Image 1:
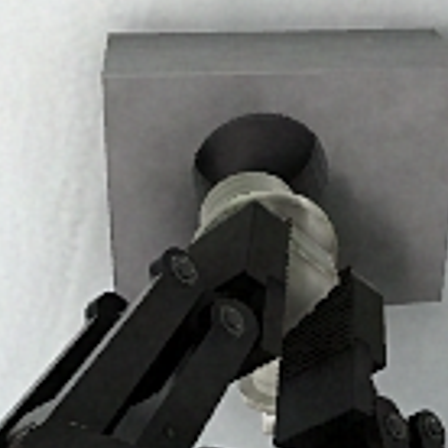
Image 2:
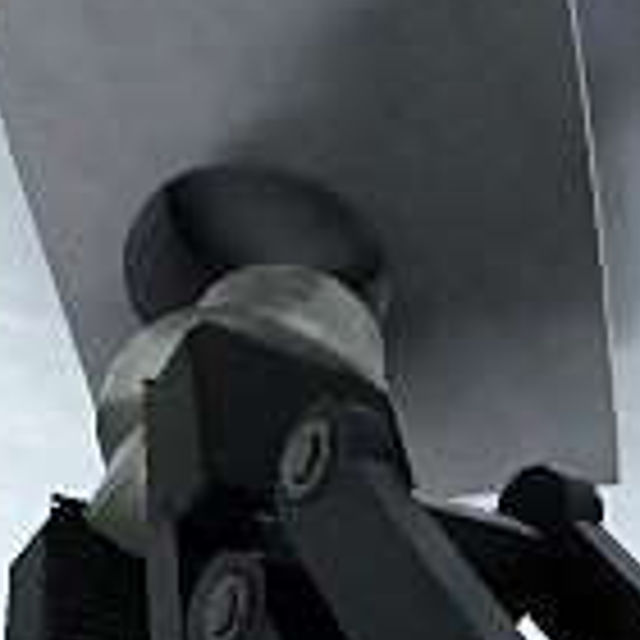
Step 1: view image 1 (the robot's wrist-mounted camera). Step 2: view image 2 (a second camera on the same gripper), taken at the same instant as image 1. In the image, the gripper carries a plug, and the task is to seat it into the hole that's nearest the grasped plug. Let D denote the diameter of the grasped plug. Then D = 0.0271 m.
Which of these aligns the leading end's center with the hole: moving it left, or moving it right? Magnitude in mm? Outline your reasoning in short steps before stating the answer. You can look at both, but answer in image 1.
Leading end at (248, 213), hole at (260, 175)
Gap along the axis ≈ 7.5 mm
Pushed straight in, it lands at (244, 195)
Its miss has a component of 19.6 px left
Scale that way ≈ 4.87 px/mm
Offset = 19.6 / 4.87 = 4.0 mm
So: 4.0 mm right
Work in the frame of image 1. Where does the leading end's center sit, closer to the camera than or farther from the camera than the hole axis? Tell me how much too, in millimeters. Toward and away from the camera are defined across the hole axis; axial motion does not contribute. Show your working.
Image 1: leading end at (248, 213), hole at (260, 175)
Image 2: leading end at (287, 346), hole at (252, 282)
Let g be the gap along the axis, d the offset away from image 1's camera, and s the offset to the right in image 1
s ≈ -4.0 mm
In image 1 it looks 6.8 mm out along the axis: 0.47 g + 0.88 d + 0.02 s = 6.8
In image 2 it looks 4.7 mm out along the axis: 0.57 g - 0.54 d - 0.62 s = 4.7
Solving: g = 7.5 mm, d = 3.8 mm
So: 3.8 mm farther
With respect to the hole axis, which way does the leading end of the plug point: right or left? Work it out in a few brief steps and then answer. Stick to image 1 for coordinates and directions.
Leading end at (248, 213)
10 mm back along its center line: (257, 238)
If it were straight, that would be at (253, 238)
The difference has a component of 4.2 px right
At about 5.28 px/mm, that's 4.2 / 5.28 = 0.8 mm
Its back end leans asin(0.8 / 10) = 5° that way, so its leading end points left
So: Left
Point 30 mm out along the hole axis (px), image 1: (278, 252)
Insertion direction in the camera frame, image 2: [0.22, -0.37, 0.90]
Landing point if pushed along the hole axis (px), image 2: (300, 305)
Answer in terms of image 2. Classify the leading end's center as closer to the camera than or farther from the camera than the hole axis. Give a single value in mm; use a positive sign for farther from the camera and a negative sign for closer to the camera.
+0.7
